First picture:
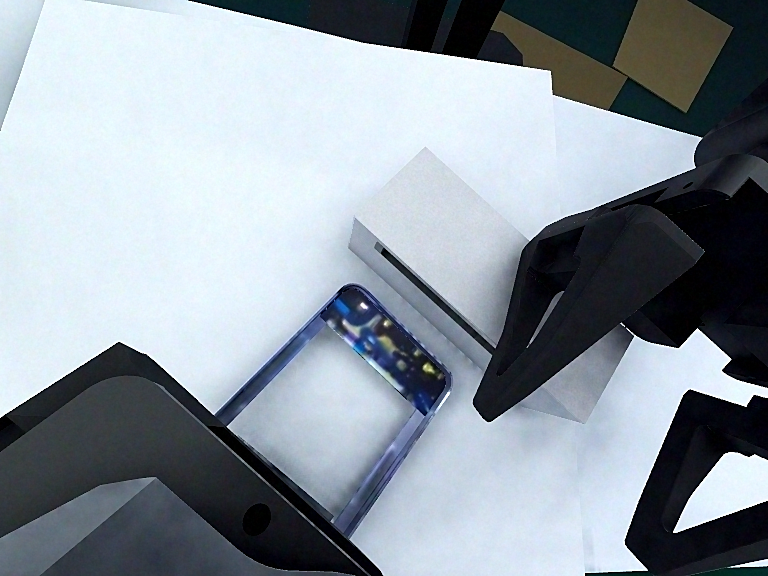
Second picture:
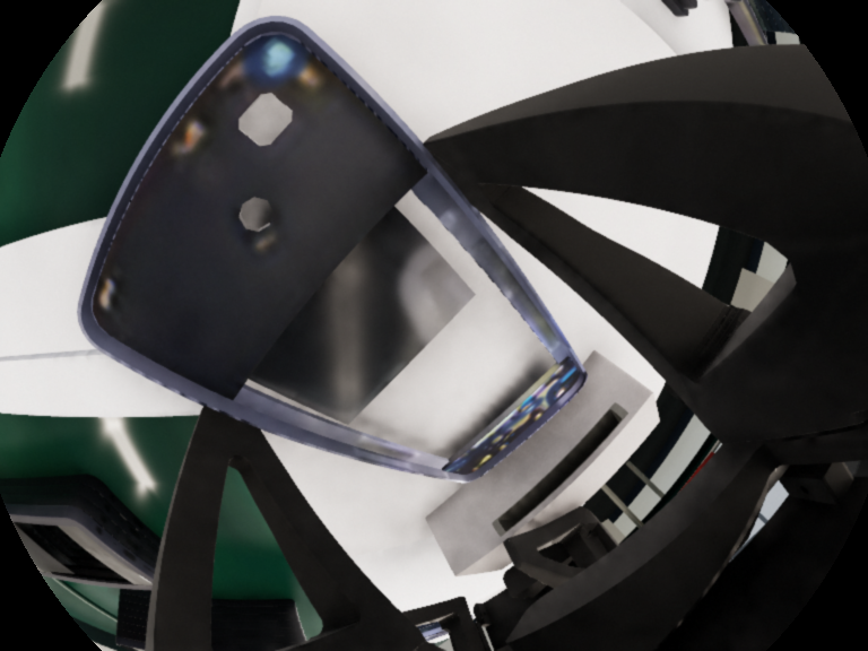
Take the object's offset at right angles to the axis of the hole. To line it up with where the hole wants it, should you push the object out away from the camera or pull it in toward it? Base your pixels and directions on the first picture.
Pull in

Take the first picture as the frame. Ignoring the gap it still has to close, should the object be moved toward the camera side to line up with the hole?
Yes

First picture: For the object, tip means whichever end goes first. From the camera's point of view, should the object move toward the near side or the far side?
Toward the near side.

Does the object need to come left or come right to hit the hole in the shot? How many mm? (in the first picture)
Right, 8 mm

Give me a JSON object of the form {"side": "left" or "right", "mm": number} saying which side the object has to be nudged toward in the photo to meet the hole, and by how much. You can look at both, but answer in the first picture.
{"side": "right", "mm": 8}

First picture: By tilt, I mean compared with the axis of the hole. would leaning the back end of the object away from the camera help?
yes
